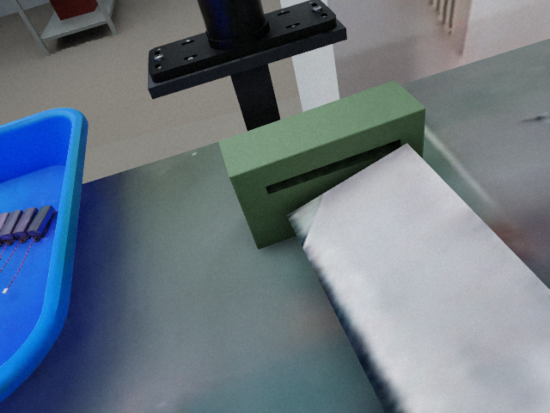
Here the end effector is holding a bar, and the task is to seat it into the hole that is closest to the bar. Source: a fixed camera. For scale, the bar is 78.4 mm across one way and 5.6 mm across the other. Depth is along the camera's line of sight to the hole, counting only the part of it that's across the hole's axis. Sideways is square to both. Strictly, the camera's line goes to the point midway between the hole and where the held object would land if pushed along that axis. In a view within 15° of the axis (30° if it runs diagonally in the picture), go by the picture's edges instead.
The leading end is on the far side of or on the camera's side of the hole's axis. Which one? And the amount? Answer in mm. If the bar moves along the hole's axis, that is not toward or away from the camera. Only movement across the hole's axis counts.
far side, 12 mm
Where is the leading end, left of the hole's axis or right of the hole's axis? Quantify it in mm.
right, 1 mm
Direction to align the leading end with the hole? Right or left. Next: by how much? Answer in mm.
left, 1 mm
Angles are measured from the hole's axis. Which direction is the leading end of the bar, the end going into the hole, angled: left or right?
left
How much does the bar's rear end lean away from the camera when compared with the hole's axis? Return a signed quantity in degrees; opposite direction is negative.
3
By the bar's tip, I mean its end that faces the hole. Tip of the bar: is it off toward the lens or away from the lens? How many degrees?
Toward the lens, 3°
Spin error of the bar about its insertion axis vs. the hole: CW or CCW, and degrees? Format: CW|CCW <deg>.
CCW 14
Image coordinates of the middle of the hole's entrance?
(334, 167)
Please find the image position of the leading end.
(347, 182)
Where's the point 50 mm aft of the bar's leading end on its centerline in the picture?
(392, 246)
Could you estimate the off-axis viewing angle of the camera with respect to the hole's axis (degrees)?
43 degrees
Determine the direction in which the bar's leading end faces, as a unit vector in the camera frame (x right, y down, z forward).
[-0.32, -0.66, 0.68]
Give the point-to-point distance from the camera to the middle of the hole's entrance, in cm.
22.9 cm
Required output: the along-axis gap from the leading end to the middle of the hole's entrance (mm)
4 mm
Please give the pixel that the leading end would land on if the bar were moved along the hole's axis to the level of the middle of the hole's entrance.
(344, 178)
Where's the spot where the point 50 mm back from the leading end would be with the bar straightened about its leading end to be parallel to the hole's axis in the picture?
(387, 245)
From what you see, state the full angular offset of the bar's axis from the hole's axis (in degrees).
4 degrees
